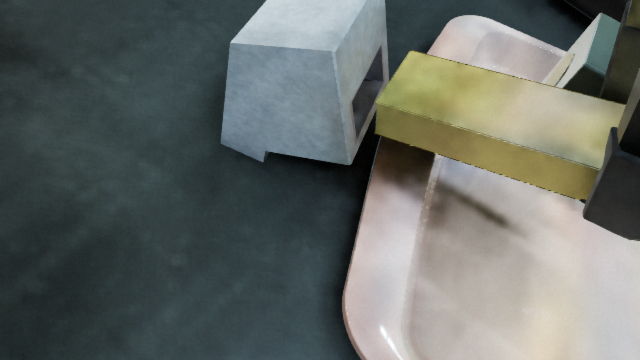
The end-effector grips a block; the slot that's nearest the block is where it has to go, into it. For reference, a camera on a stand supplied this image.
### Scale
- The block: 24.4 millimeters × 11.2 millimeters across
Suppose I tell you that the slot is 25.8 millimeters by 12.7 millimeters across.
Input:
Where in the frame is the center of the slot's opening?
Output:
(369, 91)
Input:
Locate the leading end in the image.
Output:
(392, 90)
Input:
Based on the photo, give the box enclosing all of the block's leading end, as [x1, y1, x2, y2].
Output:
[373, 49, 410, 134]
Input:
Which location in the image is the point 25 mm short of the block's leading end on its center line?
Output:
(483, 117)
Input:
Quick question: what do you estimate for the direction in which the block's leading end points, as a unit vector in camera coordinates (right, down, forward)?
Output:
[-0.88, -0.33, 0.33]
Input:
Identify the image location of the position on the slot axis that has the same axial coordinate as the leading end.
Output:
(390, 93)
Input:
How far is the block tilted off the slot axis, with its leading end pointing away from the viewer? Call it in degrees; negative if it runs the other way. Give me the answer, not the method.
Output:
+1
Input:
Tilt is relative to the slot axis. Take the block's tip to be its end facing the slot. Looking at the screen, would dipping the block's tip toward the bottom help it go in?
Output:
Yes
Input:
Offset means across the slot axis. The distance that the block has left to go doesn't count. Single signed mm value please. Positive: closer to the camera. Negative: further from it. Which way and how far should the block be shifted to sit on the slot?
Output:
2
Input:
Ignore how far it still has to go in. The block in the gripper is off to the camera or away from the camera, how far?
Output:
Away from the camera, 2 mm.
